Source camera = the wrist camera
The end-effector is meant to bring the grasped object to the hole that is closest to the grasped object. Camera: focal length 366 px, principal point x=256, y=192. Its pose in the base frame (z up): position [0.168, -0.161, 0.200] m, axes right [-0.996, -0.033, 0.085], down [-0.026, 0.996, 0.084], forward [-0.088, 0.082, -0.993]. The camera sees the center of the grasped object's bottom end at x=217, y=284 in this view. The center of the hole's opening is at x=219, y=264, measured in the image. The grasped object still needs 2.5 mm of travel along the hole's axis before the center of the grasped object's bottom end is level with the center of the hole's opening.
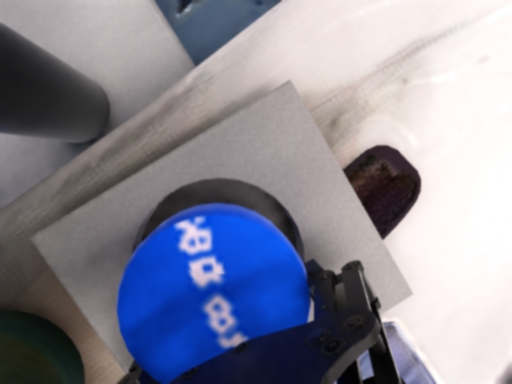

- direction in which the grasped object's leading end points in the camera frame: [-0.08, -0.12, 0.99]
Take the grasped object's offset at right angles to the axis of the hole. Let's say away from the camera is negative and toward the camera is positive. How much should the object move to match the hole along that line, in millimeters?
+8 mm
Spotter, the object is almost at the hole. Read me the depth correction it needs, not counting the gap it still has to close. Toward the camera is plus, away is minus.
+8 mm
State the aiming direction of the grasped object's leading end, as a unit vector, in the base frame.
[0.00, -0.04, -1.00]
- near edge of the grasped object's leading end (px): x=221, y=202
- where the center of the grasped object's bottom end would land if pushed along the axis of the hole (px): x=217, y=282
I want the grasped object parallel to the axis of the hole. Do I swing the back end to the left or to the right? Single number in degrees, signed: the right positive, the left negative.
0
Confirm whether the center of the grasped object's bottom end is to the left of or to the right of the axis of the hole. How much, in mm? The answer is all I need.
1 mm left
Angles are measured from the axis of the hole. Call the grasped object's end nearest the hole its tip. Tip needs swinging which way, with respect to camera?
Away from the camera.
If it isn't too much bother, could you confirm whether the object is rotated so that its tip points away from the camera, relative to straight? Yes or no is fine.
No
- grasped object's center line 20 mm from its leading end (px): x=216, y=303
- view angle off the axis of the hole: 16°
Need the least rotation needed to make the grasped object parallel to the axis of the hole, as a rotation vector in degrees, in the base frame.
[2, 0, 0]
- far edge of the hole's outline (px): x=215, y=348
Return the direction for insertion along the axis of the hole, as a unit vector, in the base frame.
[0.00, 0.00, -1.00]
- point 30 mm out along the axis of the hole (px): x=218, y=287
